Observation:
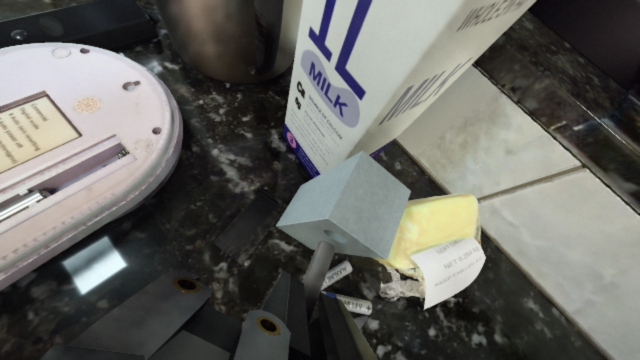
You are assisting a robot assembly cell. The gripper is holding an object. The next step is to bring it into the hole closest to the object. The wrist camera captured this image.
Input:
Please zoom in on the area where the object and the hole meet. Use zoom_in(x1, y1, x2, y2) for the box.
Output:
zoom_in(280, 210, 380, 310)
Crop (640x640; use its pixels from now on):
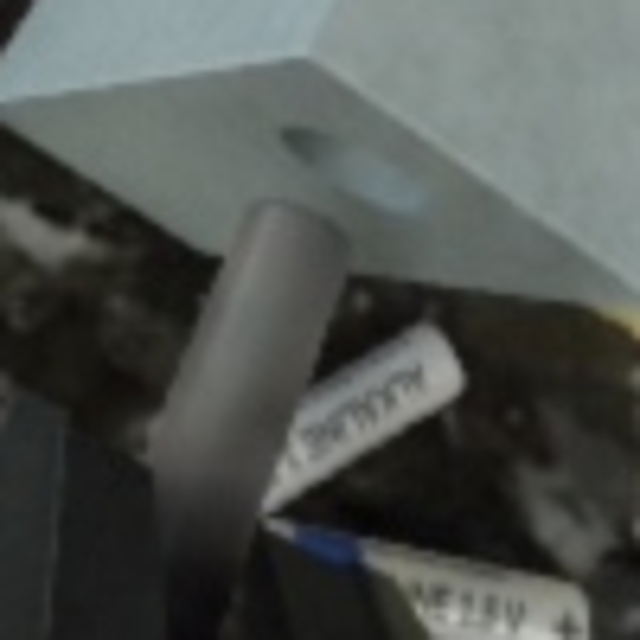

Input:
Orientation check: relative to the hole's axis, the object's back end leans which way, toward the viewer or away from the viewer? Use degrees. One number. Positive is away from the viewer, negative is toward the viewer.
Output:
-9

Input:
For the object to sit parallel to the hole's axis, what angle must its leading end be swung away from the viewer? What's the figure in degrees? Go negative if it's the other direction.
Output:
-9

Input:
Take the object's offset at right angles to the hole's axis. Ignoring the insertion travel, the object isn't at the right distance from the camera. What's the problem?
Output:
It's too far from the camera.

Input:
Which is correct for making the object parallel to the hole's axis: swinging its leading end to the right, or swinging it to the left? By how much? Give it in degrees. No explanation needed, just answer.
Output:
right, 5°

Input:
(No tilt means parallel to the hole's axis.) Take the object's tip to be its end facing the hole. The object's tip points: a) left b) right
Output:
a
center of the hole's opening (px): (355, 171)
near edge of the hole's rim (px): (366, 151)
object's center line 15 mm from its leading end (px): (239, 387)
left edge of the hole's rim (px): (279, 131)
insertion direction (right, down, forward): [0.46, -0.78, 0.43]

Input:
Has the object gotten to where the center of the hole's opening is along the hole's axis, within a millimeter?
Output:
no
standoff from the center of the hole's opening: 5 mm
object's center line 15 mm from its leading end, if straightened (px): (223, 384)
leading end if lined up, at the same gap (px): (329, 224)
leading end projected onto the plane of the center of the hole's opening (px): (326, 172)
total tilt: 10°
